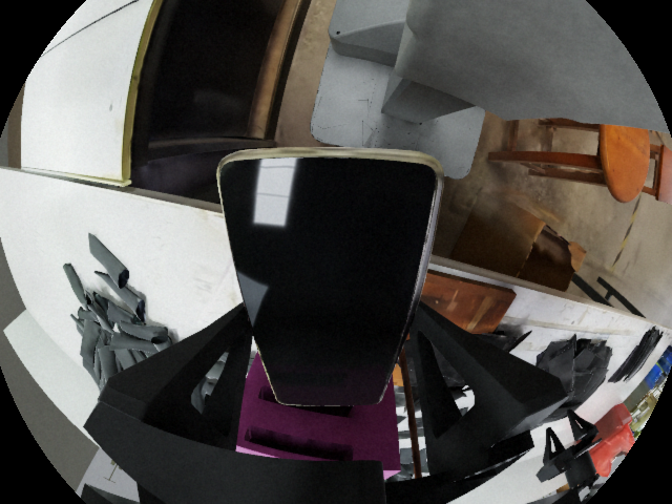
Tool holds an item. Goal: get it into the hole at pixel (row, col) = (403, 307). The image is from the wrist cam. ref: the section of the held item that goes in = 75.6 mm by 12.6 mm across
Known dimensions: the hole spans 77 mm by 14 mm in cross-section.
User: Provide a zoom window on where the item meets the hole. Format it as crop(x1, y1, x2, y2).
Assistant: crop(150, 110, 530, 490)
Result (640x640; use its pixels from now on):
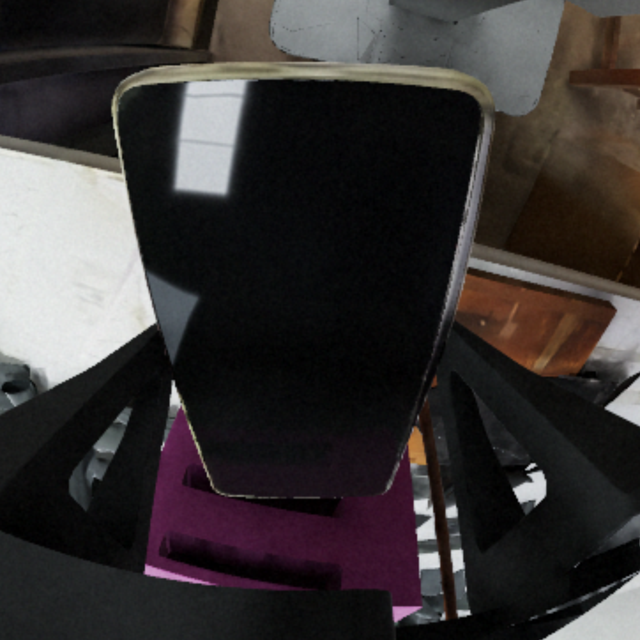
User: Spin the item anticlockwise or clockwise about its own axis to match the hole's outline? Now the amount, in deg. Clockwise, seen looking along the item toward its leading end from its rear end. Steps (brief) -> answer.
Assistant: Across its leading end, its midline runs from (222, 485) to (382, 485)
Matched to the hole, that would run from (223, 477) to (382, 492)
So it's rolled about 6° anticlockwise
Answer: clockwise, 6°
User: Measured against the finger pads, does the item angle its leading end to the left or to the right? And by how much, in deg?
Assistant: 0°
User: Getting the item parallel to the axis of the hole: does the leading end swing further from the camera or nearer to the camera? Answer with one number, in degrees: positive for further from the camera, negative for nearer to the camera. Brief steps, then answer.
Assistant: Leading end at (302, 488)
50 mm back along its center line: (302, 429)
If it were straight, that would be at (330, 421)
The difference has a component of 14.0 px nearer to the camera
At about 2.14 px/mm, that's 14.0 / 2.14 = 6.5 mm
Its rear end leans asin(6.5 / 50) = 7° that way, so its leading end points further from the camera
Answer: -7
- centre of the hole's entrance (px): (264, 493)
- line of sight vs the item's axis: 25°
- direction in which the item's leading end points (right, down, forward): [-0.02, 0.86, 0.51]
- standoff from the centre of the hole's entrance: 16.7 mm
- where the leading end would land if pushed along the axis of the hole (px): (295, 504)
